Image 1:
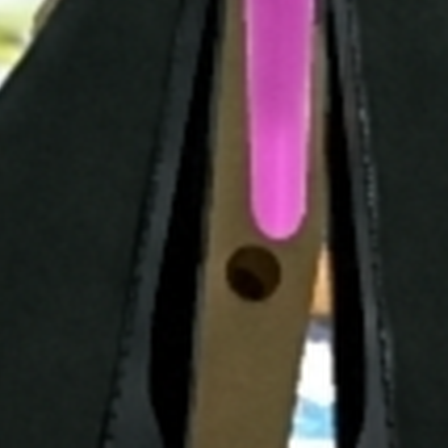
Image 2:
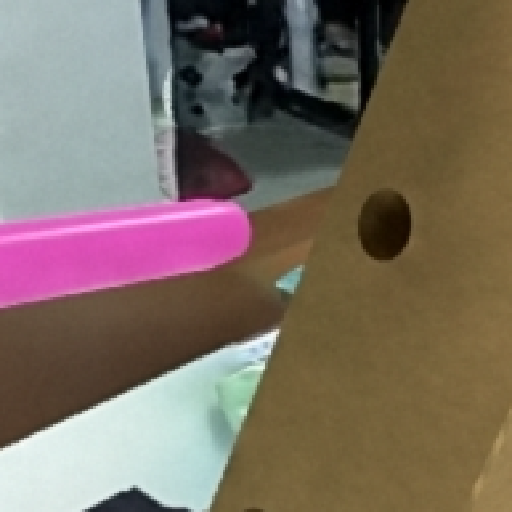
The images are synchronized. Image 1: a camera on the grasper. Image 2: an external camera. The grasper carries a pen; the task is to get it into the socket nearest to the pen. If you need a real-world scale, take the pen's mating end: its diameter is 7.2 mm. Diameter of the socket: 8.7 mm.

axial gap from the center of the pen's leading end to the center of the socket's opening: 24.0 mm
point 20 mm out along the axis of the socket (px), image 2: (260, 211)

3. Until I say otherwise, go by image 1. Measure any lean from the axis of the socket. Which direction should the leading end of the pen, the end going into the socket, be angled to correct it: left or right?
left

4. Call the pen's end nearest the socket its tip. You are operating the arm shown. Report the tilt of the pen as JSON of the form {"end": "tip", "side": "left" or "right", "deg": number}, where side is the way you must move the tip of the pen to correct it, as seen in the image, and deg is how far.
{"end": "tip", "side": "left", "deg": 10}
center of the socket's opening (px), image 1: (253, 272)
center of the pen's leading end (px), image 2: (229, 229)
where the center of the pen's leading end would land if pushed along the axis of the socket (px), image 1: (251, 257)
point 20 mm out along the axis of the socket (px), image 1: (275, 241)
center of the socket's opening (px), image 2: (384, 225)
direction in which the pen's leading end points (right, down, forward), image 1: [-0.01, 0.55, 0.83]

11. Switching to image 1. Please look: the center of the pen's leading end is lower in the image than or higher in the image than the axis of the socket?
higher

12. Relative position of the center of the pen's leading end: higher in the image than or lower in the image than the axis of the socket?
higher
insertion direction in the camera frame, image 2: [0.64, 0.02, 0.77]
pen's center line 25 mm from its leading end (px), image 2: (43, 258)
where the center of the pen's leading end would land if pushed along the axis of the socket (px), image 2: (381, 244)
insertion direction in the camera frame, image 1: [-0.18, 0.43, 0.89]
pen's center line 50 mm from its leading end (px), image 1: (279, 48)
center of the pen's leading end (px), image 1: (278, 218)

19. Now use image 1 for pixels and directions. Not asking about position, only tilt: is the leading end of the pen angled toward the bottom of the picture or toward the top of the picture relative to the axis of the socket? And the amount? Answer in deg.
down, 8°

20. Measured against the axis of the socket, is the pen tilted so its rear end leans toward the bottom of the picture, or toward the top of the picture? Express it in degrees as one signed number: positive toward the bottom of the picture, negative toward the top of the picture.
-8
